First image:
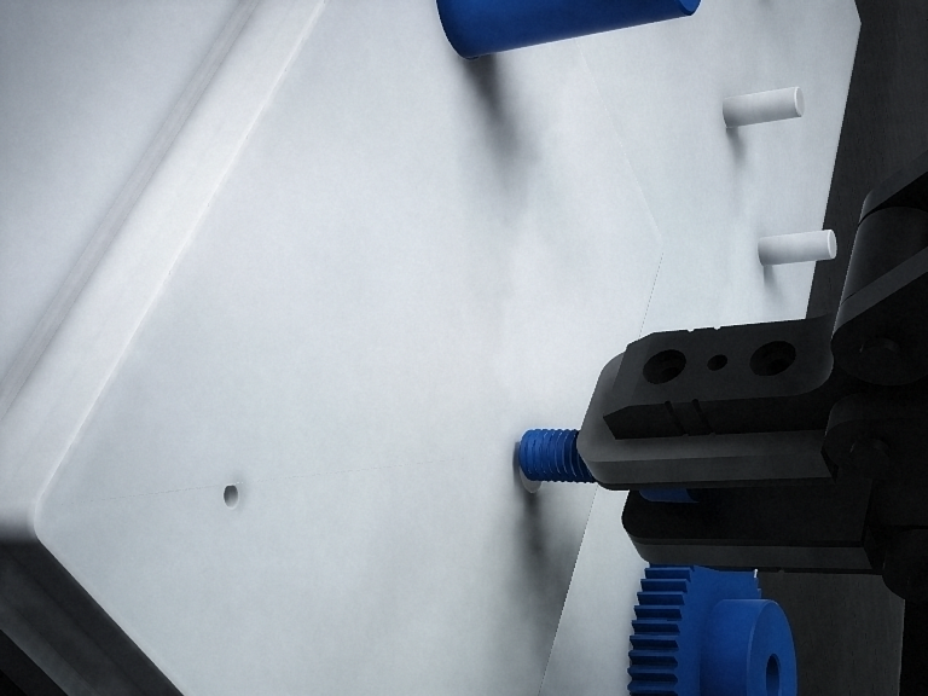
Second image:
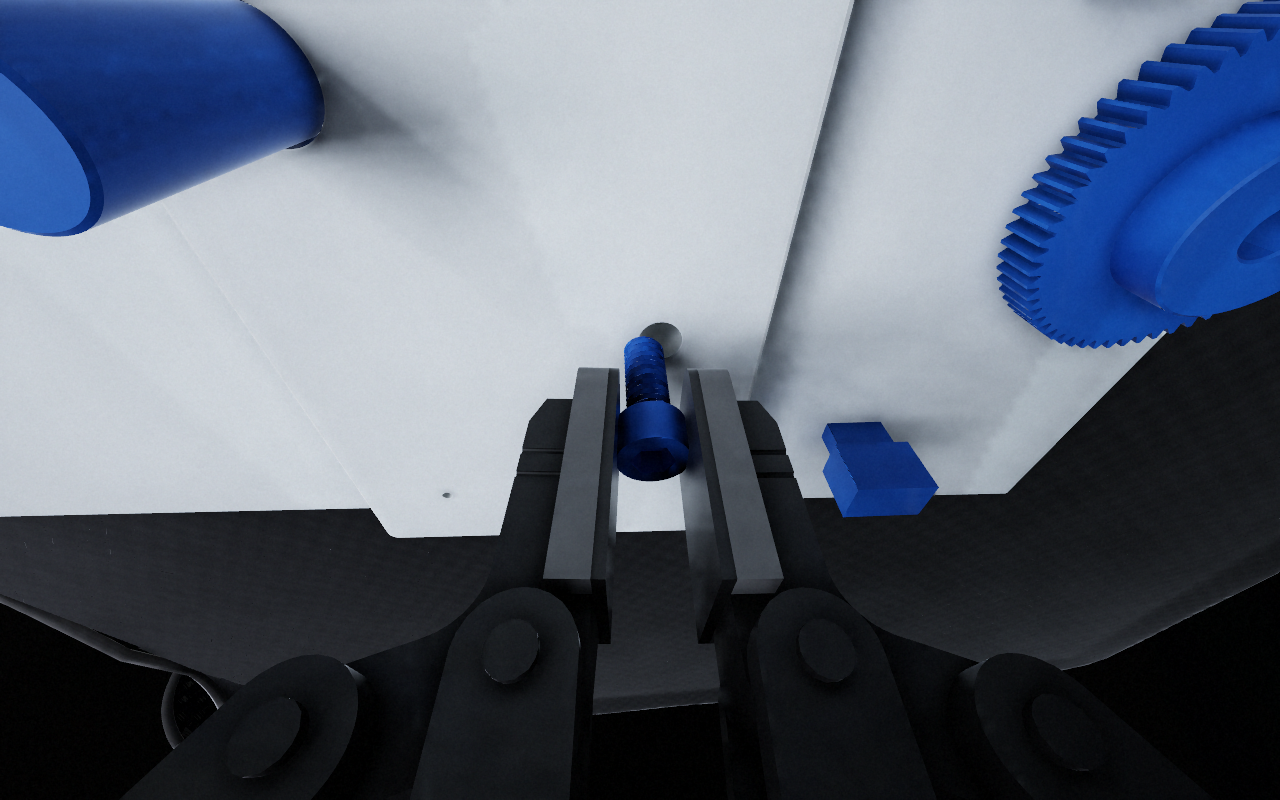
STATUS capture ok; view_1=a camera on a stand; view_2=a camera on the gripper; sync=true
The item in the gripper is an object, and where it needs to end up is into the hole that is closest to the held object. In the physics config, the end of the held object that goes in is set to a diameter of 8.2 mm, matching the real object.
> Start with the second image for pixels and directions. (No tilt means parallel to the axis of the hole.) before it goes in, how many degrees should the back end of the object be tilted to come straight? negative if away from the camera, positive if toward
+4.7°
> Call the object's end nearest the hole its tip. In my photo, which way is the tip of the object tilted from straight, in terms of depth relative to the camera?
Toward the camera
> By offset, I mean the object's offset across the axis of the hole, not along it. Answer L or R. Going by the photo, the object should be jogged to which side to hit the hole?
R
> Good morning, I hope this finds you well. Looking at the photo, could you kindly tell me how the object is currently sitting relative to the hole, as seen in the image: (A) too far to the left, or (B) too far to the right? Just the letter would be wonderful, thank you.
A
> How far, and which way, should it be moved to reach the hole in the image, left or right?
3.8 mm right
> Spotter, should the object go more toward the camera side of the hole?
Yes
